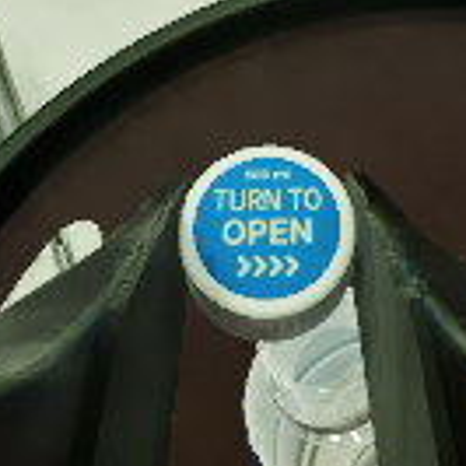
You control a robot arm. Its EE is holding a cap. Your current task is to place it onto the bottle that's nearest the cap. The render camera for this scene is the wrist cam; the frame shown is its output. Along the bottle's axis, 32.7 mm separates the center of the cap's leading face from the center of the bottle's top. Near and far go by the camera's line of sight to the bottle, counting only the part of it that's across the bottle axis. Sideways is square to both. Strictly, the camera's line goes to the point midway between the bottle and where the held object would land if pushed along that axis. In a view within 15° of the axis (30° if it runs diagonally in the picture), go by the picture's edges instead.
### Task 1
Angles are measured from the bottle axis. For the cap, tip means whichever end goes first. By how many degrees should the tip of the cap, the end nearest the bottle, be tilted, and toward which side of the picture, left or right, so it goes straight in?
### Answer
8° to the right

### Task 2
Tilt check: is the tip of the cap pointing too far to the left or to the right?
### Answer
left

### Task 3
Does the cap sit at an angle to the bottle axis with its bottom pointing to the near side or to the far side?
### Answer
far side

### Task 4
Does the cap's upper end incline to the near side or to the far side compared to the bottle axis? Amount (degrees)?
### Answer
15 degrees to the near side

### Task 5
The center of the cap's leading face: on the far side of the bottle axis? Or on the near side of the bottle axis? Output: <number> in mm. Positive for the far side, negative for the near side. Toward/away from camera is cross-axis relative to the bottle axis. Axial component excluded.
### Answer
1.6

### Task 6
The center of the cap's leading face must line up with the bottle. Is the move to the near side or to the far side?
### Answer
near side

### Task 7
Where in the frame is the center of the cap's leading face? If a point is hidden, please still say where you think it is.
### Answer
[269, 253]

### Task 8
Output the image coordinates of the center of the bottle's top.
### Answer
[313, 331]

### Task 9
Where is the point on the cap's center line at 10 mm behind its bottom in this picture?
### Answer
[267, 234]

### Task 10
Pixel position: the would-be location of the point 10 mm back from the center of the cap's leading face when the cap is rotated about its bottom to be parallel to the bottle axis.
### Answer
[253, 227]

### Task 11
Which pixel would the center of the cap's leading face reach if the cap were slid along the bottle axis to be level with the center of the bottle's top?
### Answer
[310, 324]
